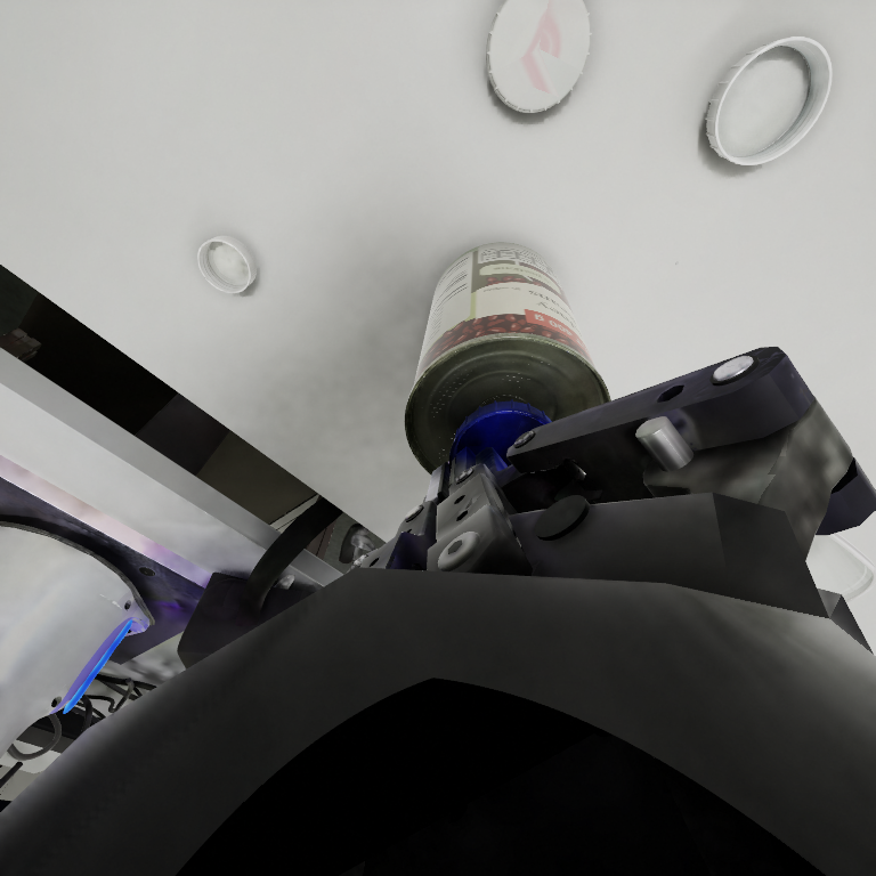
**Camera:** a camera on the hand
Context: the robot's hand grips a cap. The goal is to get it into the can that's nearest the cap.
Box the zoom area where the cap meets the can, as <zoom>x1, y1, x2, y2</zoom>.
<zoom>370, 130, 790, 550</zoom>
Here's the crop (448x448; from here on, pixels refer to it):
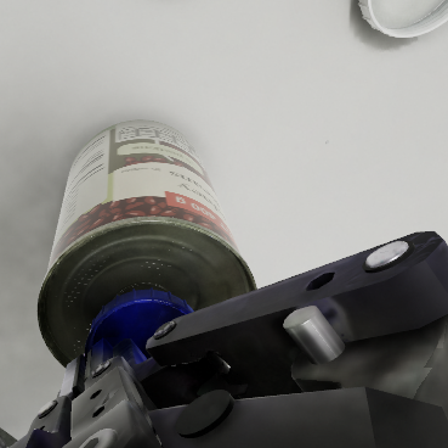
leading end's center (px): (145, 341)
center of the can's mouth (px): (144, 320)
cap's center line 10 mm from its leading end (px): (146, 355)
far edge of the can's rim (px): (150, 393)
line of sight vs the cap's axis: 26 degrees
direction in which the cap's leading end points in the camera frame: [0.11, -0.42, 0.90]
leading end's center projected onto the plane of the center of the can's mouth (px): (144, 329)
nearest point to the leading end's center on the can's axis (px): (145, 332)

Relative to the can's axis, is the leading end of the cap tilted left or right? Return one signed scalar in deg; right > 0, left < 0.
0

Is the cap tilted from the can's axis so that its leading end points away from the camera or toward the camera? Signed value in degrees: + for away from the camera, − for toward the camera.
14

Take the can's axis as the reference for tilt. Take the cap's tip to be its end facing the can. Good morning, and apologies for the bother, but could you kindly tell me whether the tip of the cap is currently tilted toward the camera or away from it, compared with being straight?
Away

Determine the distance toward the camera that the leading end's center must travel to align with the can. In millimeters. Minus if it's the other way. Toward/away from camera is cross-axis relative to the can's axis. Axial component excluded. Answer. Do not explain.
3.9

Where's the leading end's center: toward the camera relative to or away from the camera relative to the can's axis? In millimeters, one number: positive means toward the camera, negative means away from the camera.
-3.9
